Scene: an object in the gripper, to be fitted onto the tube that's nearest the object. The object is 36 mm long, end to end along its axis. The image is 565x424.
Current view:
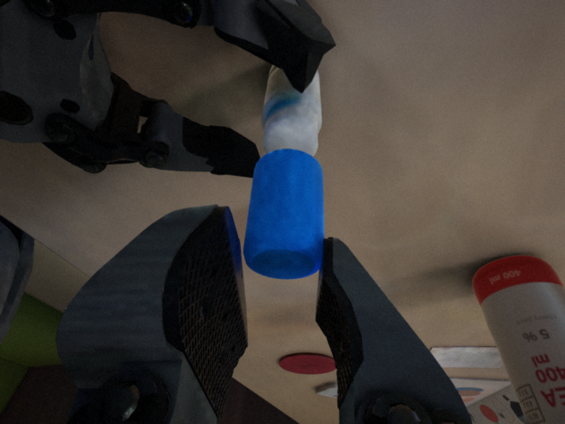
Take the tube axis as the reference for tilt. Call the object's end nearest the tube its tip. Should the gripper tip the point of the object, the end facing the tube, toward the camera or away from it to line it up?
Away from it

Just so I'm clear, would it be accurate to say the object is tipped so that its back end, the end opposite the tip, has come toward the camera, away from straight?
No
